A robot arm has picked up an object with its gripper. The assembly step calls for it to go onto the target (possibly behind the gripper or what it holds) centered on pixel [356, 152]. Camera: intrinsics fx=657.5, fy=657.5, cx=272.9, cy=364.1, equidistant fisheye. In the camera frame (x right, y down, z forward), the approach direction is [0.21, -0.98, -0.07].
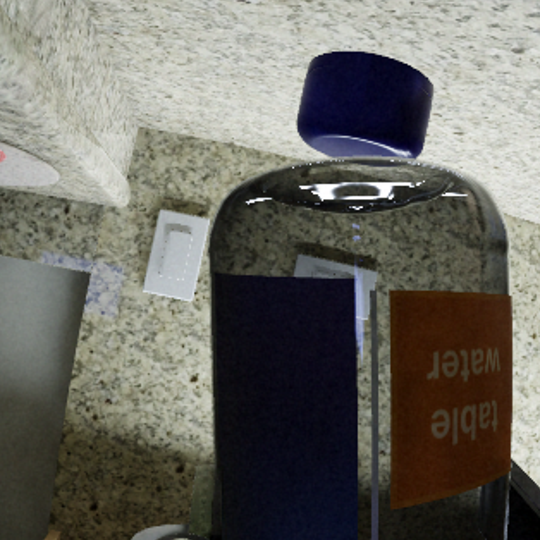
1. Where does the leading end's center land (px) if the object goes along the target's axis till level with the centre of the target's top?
(363, 153)
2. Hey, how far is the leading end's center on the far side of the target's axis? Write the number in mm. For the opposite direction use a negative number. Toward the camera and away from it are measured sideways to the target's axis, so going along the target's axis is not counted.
-0.2
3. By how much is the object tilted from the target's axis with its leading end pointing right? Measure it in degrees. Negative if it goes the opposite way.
-13
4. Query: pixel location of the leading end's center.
(357, 182)
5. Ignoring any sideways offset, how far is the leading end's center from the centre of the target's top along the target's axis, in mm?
7.1 mm
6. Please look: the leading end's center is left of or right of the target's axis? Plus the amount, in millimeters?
Right, 1.7 mm
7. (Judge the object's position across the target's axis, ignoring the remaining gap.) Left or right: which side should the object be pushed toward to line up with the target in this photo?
left
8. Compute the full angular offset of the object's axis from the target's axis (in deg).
13°
